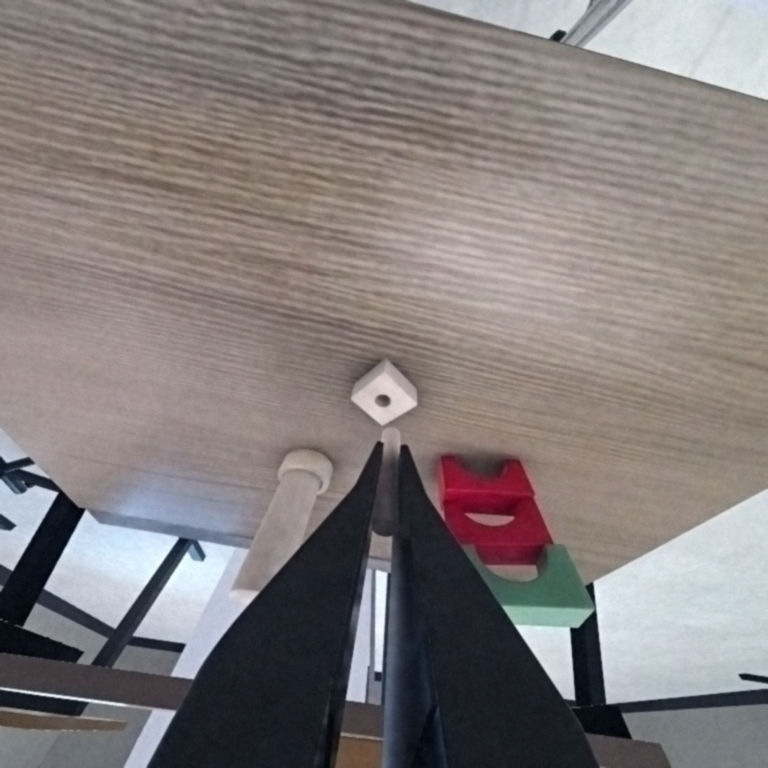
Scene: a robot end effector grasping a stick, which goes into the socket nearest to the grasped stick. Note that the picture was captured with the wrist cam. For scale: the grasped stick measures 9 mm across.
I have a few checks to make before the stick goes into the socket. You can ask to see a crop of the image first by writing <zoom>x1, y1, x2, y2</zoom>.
<zoom>320, 380, 470, 530</zoom>
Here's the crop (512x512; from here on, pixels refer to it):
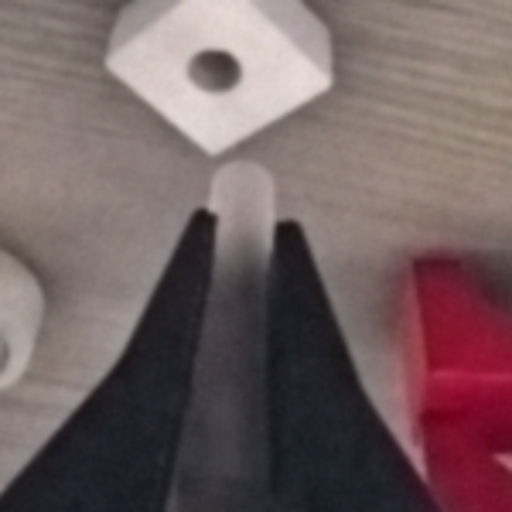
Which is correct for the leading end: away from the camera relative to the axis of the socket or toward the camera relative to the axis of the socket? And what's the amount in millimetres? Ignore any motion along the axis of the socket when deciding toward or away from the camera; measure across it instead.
2 mm toward
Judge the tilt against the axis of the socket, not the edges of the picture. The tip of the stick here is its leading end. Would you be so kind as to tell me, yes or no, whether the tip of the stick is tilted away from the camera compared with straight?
Yes
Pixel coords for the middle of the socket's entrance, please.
(214, 73)
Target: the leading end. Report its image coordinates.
(243, 184)
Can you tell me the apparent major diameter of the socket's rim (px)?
54
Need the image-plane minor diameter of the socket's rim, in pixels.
42
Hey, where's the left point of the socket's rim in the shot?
(186, 70)
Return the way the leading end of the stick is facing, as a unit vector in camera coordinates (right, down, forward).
[0.07, -0.45, 0.89]
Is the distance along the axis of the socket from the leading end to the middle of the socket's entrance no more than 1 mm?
no
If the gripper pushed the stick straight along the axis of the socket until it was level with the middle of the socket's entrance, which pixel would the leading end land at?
(251, 66)
